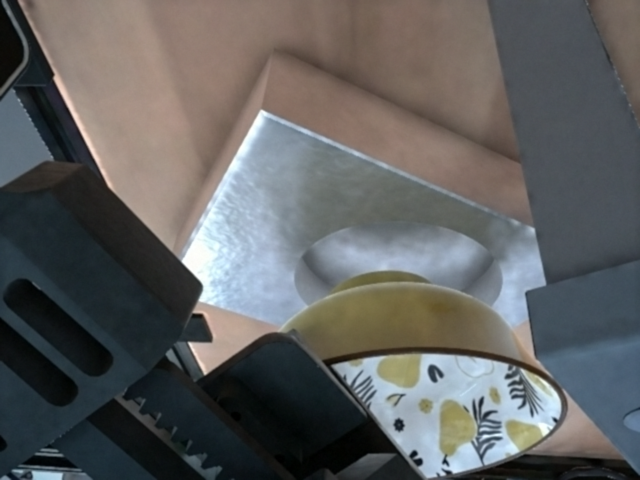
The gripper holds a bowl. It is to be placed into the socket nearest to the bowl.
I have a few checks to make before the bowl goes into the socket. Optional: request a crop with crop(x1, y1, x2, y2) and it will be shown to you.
crop(200, 90, 590, 480)
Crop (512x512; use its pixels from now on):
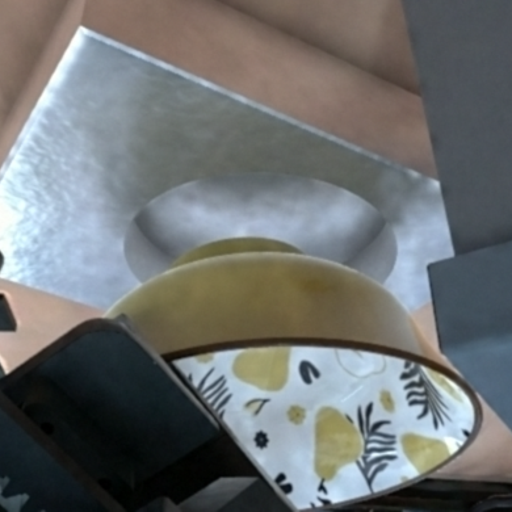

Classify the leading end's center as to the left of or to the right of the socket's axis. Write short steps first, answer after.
Leading end at (238, 281), socket at (257, 258)
Gap along the axis ≈ 4.2 mm
Pushed straight in, it lands at (238, 270)
Its miss has a component of 18.7 px to the left
Scale that way ≈ 3.1 px/mm
Offset = 18.7 / 3.1 = 6.0 mm
So: left

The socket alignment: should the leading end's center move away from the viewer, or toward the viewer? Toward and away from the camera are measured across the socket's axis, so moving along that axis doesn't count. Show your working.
Leading end at (238, 281), socket at (257, 258)
Gap along the axis ≈ 4.2 mm
Pushed straight in, it lands at (238, 270)
Its miss has a component of 12.5 px away from the viewer
Scale that way ≈ 1.68 px/mm
Offset = 12.5 / 1.68 = 7.4 mm
So: toward

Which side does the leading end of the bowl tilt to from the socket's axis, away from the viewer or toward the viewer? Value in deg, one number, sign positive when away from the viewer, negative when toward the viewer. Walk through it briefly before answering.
If it were straight, the bowl would be seen about 58° from end-on
It's seen about 57° from end-on
Its back end leans 58 - 57 = 1° toward the viewer, so its leading end points away from the viewer
So: +1

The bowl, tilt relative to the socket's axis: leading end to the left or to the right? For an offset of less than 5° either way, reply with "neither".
left

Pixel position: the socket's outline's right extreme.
(396, 261)

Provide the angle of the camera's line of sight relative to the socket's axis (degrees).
57°

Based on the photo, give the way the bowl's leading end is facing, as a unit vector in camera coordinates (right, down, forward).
[-0.04, -0.77, 0.64]

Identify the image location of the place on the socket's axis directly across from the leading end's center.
(257, 269)
